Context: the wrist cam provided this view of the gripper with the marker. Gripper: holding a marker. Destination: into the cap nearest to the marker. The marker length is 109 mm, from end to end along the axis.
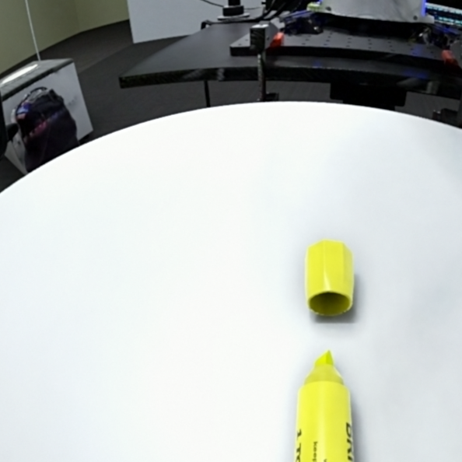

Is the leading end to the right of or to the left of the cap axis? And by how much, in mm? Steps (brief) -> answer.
Leading end at (325, 352), cap at (329, 303)
Gap along the axis ≈ 16.8 mm
Pushed straight in, it lands at (324, 310)
Its miss has a component of 5.0 px to the left
Scale that way ≈ 2.78 px/mm
Offset = 5.0 / 2.78 = 1.8 mm
So: 1.8 mm left
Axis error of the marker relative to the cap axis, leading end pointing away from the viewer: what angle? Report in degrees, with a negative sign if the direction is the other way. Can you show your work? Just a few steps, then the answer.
Leading end at (325, 352)
30 mm back along its center line: (325, 434)
If it were straight, that would be at (326, 438)
The difference has a component of 3.2 px toward the viewer
At about 0.68 px/mm, that's 3.2 / 0.68 = 4.7 mm
Its rear end leans asin(4.7 / 30) = 9° that way, so its leading end points away from the viewer
So: 9
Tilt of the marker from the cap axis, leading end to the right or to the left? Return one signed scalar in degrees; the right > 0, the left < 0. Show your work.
Leading end at (325, 352)
30 mm back along its center line: (325, 434)
If it were straight, that would be at (326, 438)
The difference has a component of 0.9 px to the left
At about 3.41 px/mm, that's 0.9 / 3.41 = 0.3 mm
Its rear end leans asin(0.3 / 30) = 1° that way, so its leading end points to the right
So: 1
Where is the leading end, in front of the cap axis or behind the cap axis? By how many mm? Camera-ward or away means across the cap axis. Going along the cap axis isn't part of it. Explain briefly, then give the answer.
Leading end at (325, 352), cap at (329, 303)
Gap along the axis ≈ 16.8 mm
Pushed straight in, it lands at (324, 310)
Its miss has a component of 6.7 px away from the viewer
Scale that way ≈ 1.53 px/mm
Offset = 6.7 / 1.53 = 4.4 mm
So: 4.4 mm behind
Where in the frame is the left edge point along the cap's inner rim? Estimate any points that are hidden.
(308, 304)
